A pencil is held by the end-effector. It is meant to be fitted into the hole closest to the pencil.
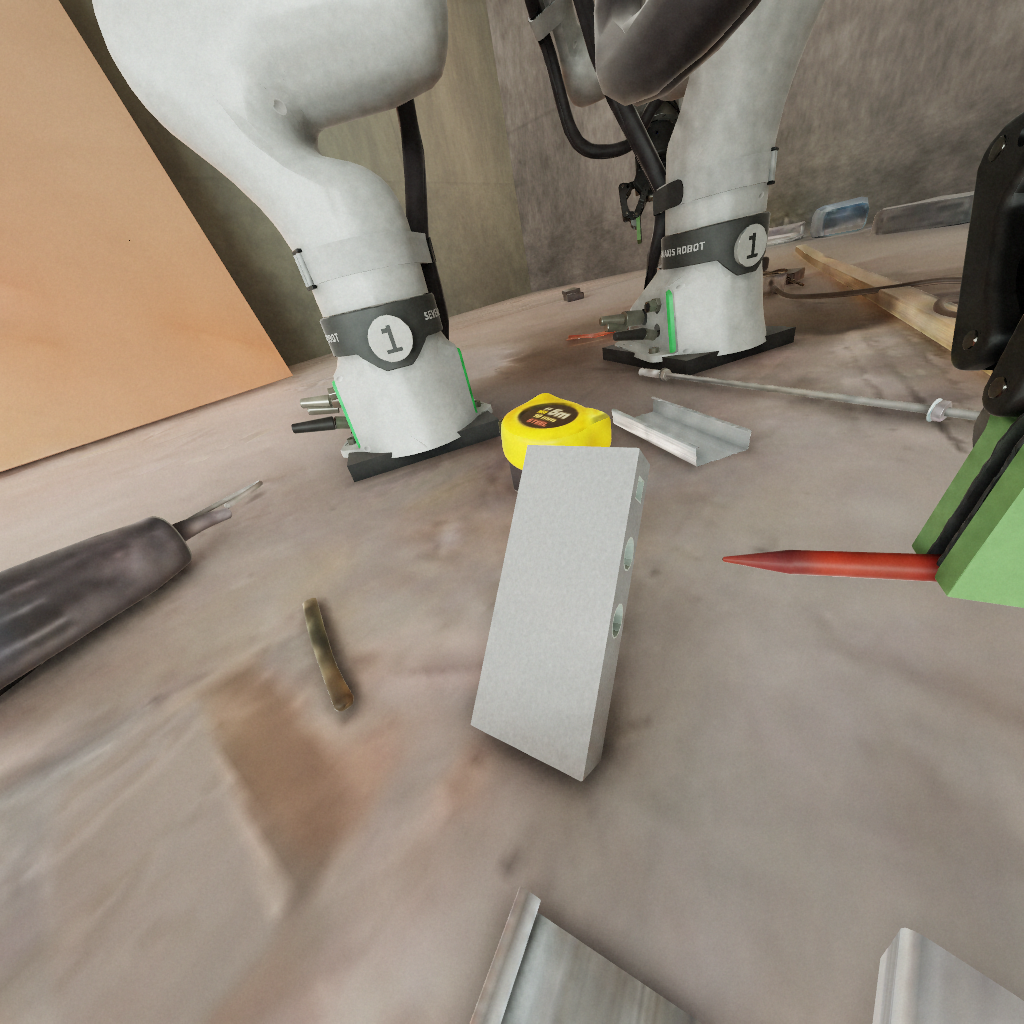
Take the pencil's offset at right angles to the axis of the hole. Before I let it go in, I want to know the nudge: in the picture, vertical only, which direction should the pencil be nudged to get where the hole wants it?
Down
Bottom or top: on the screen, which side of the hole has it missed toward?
top
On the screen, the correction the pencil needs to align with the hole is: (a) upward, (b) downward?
(b) downward
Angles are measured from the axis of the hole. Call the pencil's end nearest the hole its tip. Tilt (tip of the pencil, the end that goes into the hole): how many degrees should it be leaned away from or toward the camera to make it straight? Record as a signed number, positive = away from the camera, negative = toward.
5°
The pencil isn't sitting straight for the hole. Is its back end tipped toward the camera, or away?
Away
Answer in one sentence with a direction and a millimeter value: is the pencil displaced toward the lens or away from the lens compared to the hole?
It is displaced 2.8 mm toward the lens.
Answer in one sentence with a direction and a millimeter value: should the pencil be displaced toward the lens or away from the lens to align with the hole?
It should be displaced 2.8 mm away from the lens.
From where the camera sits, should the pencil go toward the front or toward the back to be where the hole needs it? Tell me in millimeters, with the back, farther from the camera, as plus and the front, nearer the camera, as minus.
+2.8 mm
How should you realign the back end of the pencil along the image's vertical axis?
Tilt it down
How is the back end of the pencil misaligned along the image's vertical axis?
Tilted up
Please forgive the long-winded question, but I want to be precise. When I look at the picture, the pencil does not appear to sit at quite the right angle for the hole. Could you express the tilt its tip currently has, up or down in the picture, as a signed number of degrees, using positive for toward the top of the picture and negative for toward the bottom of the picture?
-8°
